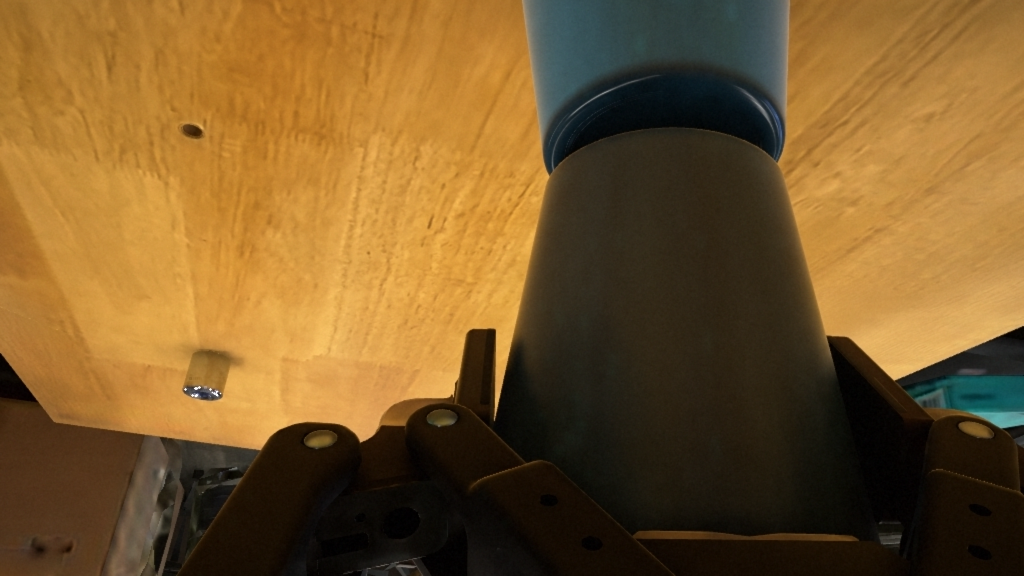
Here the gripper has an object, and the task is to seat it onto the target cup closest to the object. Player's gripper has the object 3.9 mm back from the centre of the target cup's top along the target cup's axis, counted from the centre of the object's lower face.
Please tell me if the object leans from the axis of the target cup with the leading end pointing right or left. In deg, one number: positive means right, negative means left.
2
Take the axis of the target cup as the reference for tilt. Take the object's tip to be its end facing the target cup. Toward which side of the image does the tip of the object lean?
Right
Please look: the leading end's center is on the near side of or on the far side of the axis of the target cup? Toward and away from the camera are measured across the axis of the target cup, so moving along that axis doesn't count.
Far side
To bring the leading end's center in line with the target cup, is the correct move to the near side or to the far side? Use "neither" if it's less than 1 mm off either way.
Near side
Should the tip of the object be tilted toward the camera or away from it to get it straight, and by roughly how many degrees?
Away from the camera, 6°
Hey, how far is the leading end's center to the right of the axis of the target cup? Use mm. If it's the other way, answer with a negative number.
0
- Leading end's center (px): (660, 190)
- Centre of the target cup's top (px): (661, 161)
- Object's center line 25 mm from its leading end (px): (662, 287)
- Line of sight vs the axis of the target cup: 52°
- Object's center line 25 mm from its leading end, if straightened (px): (665, 282)
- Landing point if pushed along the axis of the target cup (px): (660, 177)
